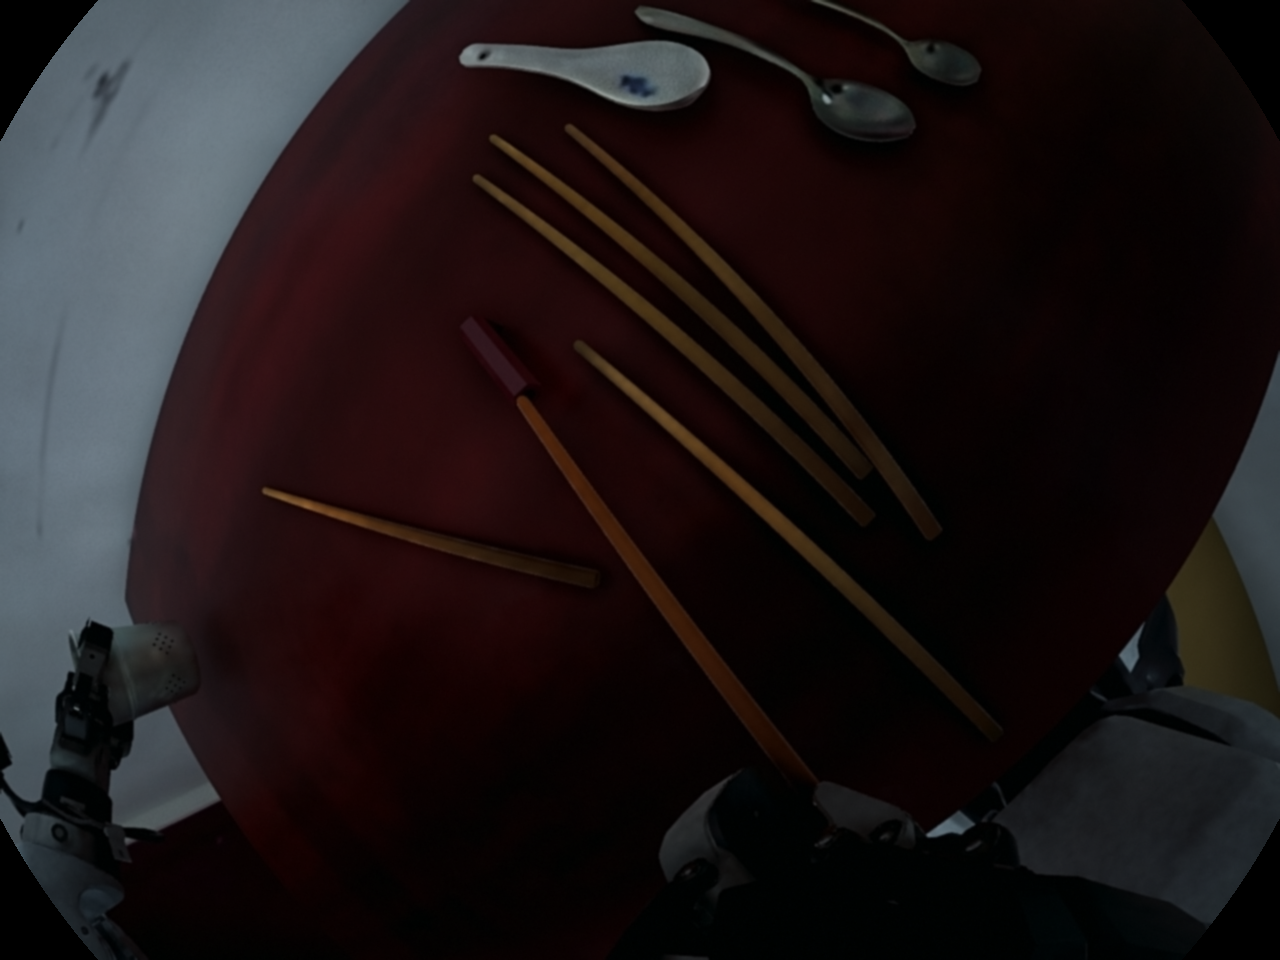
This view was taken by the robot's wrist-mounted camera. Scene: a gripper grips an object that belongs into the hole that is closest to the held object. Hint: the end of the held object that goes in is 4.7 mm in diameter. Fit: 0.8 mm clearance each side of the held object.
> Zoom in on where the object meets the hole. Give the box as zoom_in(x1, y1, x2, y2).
zoom_in(480, 360, 580, 460)
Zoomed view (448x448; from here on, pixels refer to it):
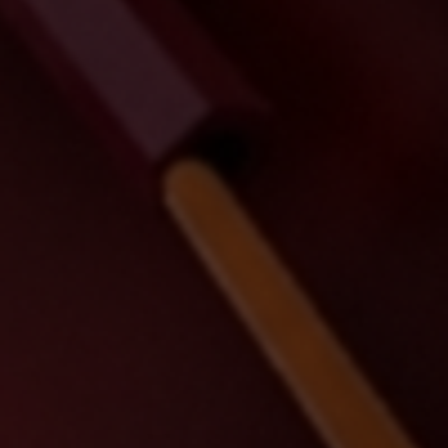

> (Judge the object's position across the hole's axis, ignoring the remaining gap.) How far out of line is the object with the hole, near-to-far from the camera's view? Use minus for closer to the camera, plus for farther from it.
-4.3 mm

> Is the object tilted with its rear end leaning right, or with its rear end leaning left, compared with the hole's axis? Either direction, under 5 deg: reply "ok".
ok

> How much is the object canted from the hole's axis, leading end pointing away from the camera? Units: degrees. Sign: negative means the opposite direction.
-3

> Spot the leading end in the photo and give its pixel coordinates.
[181, 173]

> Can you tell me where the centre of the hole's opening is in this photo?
[213, 161]

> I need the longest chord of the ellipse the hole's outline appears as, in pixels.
79 px

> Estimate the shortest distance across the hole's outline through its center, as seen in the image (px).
47 px

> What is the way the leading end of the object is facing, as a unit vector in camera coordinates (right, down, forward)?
[-0.58, -0.75, 0.32]

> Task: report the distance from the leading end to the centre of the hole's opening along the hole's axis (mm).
2.1 mm

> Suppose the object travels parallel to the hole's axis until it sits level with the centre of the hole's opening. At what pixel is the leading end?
[168, 157]

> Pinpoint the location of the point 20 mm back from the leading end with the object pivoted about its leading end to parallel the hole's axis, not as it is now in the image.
[313, 338]

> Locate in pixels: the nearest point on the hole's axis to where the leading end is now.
[226, 177]
